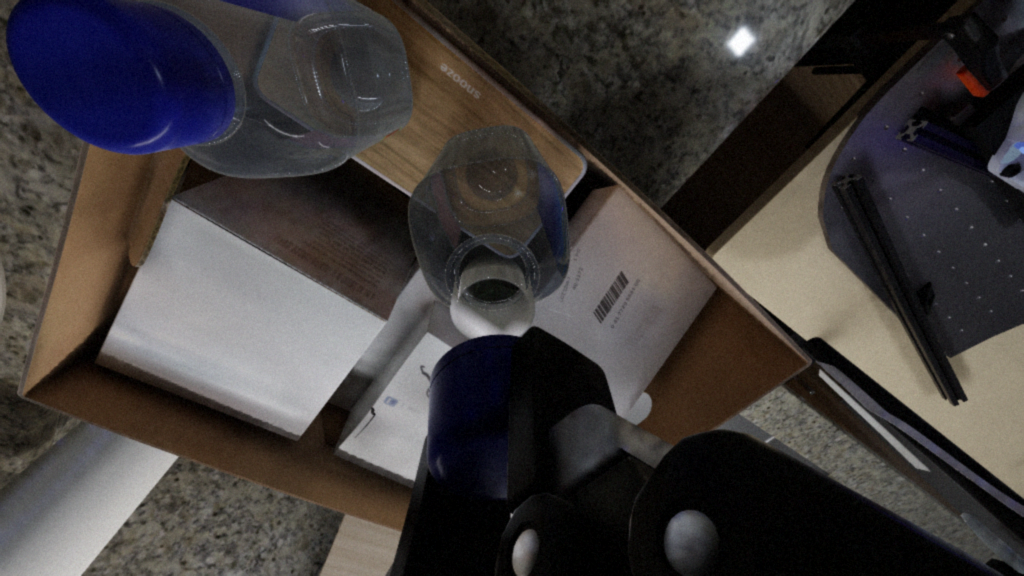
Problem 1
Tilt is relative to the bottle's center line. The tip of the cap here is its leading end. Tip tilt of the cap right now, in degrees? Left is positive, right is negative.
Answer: +5°
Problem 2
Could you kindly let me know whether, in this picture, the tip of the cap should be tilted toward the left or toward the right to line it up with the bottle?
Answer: The tip should be tilted toward the right.
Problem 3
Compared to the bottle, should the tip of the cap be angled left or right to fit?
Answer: Right.
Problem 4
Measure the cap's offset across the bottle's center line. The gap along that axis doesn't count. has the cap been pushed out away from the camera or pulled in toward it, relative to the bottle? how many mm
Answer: pushed out away from the camera, 4 mm
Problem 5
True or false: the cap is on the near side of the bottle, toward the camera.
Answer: False
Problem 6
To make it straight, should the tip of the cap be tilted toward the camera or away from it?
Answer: The tip should be tilted 5° away from the camera.
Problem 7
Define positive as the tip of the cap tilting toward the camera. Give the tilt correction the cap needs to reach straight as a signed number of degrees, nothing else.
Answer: -5
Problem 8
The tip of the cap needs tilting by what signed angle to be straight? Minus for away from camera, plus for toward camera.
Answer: -5°
